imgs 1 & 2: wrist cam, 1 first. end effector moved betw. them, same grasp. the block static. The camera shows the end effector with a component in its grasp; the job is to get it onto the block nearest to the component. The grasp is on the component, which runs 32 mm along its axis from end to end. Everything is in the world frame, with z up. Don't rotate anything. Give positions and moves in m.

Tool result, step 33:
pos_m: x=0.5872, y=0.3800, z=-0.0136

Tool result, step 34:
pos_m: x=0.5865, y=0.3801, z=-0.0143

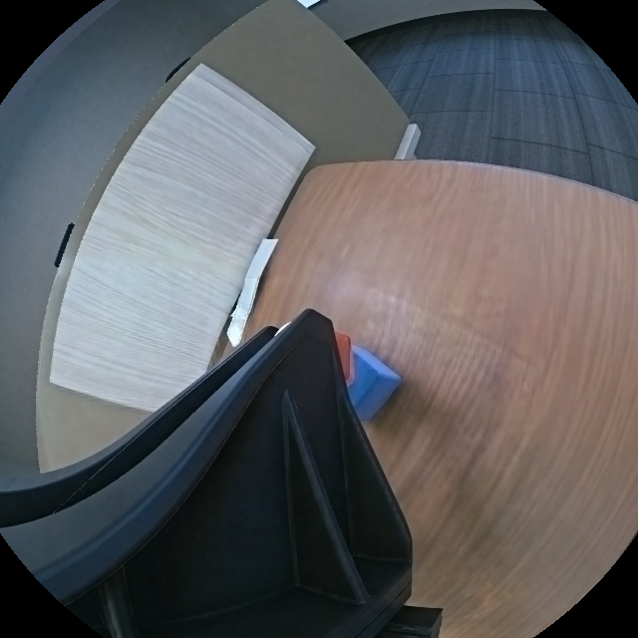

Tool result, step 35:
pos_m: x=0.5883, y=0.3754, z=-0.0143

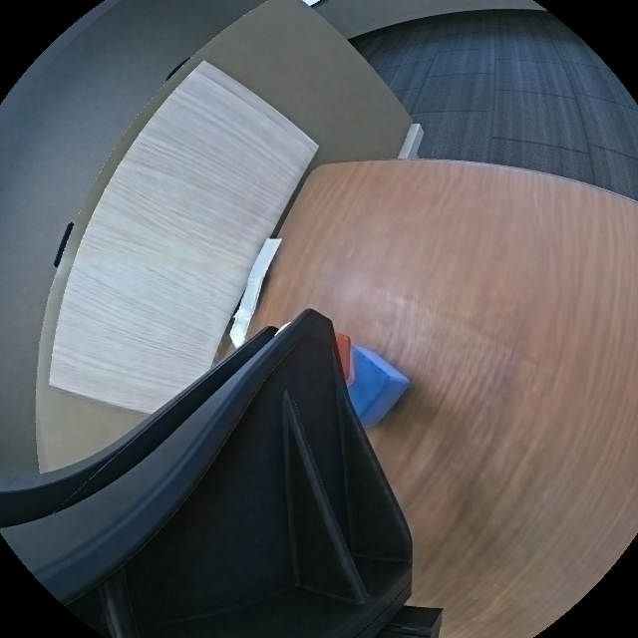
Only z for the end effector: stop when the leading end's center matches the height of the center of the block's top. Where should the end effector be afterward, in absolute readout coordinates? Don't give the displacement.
x=0.5883, y=0.3754, z=-0.0254
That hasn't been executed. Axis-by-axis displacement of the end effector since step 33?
x=0.0011, y=-0.0046, z=-0.0007
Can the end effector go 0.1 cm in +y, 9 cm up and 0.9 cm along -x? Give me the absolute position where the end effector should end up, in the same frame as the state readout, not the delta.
x=0.5793, y=0.3764, z=0.0757
